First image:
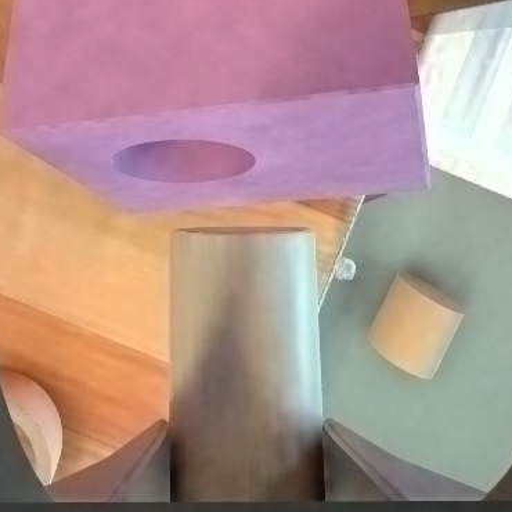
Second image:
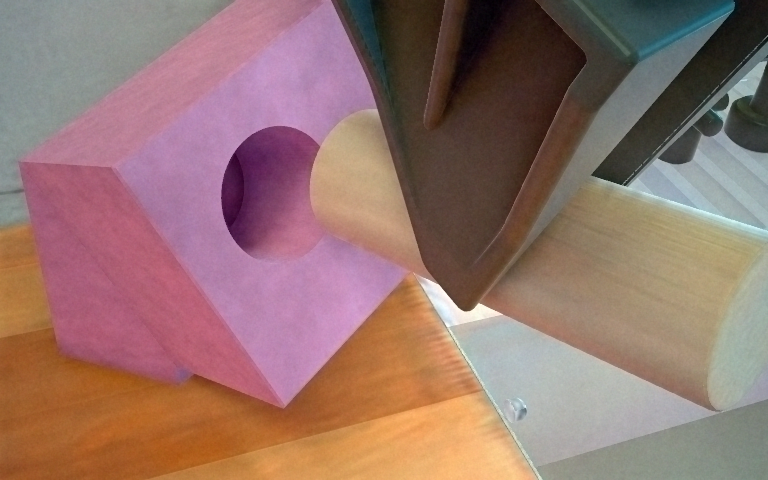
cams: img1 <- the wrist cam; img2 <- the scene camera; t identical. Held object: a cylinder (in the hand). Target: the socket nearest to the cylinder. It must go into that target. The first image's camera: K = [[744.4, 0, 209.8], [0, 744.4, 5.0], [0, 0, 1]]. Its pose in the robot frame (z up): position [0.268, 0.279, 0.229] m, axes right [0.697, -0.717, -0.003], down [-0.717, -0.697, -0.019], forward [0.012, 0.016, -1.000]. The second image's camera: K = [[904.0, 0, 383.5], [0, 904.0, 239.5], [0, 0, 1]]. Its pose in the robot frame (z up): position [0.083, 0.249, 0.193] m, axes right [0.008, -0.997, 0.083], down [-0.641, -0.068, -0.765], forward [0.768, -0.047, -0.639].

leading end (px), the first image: (241,228)
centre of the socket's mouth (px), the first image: (183,162)
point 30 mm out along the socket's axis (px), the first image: (182,316)
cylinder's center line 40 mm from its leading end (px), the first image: (246,452)
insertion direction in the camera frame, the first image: [-0.01, -0.88, 0.48]
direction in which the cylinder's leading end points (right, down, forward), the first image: [-0.01, -0.97, 0.25]
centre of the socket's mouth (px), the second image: (281,195)
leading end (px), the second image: (359,174)
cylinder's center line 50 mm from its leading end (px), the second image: (547,247)
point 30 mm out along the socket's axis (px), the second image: (369,203)
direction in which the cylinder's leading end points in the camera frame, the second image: [-0.70, -0.31, 0.65]
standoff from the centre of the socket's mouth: 14 mm
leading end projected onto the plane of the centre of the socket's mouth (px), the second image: (320,172)
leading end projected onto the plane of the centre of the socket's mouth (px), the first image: (239,160)
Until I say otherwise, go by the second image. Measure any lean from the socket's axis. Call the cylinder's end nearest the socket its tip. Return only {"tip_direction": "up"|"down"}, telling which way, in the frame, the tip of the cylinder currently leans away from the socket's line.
{"tip_direction": "up"}
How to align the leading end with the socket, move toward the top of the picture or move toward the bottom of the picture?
down
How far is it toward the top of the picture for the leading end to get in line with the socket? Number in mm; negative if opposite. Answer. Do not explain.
-6
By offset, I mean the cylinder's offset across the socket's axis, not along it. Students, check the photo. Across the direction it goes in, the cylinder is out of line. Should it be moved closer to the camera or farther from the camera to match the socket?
Closer
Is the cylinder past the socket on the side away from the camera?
Yes
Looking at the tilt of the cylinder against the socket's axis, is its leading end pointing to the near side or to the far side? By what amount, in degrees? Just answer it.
near side, 5.9°
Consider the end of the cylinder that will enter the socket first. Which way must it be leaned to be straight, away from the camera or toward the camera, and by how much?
Away from the camera, 5.9°
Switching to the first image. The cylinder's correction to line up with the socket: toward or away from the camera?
Away
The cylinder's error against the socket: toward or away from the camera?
Toward
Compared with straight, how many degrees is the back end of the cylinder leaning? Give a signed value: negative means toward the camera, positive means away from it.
+14.3°
